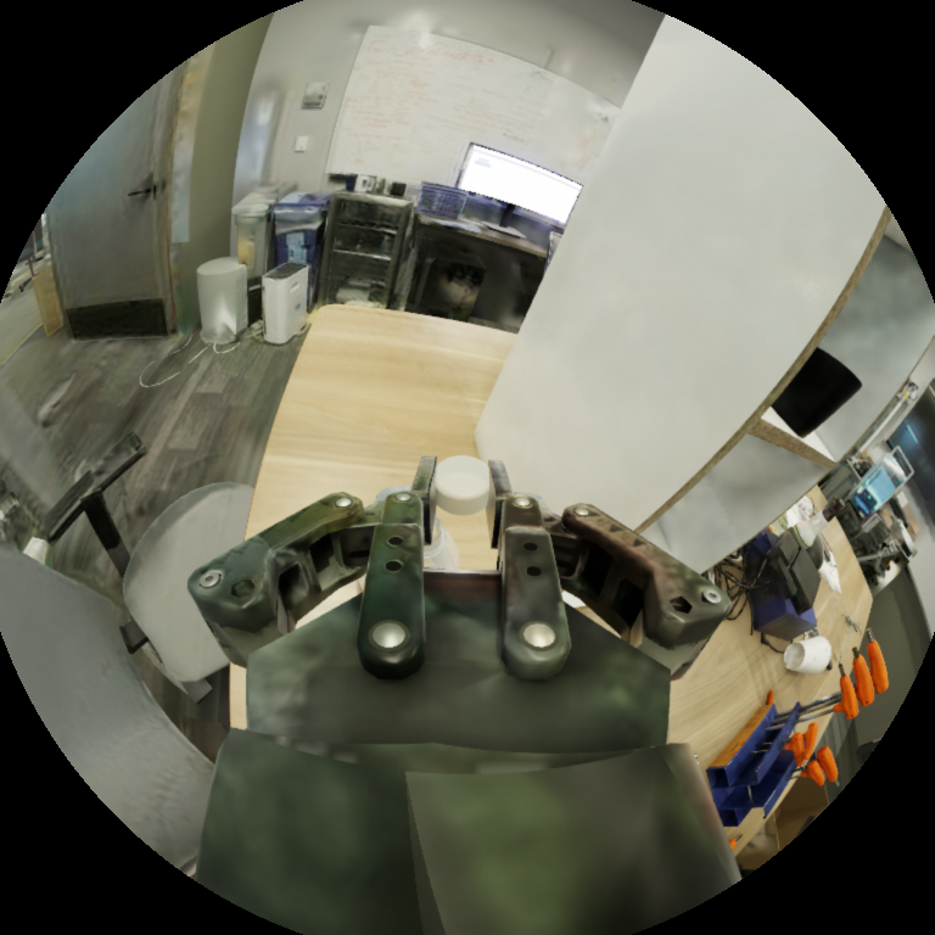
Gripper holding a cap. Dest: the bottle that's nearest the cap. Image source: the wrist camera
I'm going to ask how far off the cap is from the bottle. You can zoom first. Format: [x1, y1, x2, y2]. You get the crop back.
[390, 430, 530, 570]
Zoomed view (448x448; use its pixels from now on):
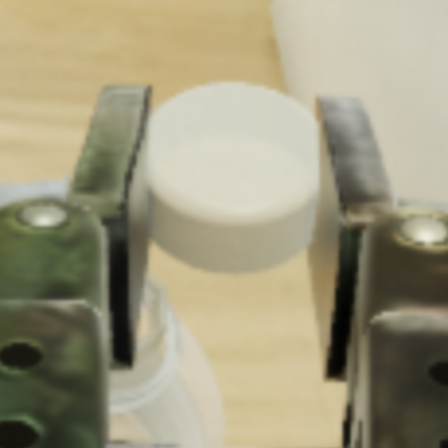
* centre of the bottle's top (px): (112, 299)
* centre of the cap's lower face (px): (231, 201)
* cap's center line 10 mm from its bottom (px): (233, 150)
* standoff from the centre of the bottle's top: 36 mm
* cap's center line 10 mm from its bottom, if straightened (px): (253, 156)
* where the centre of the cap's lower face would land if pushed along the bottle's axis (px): (167, 327)
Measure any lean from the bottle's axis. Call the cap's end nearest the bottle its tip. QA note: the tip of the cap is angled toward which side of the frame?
Right
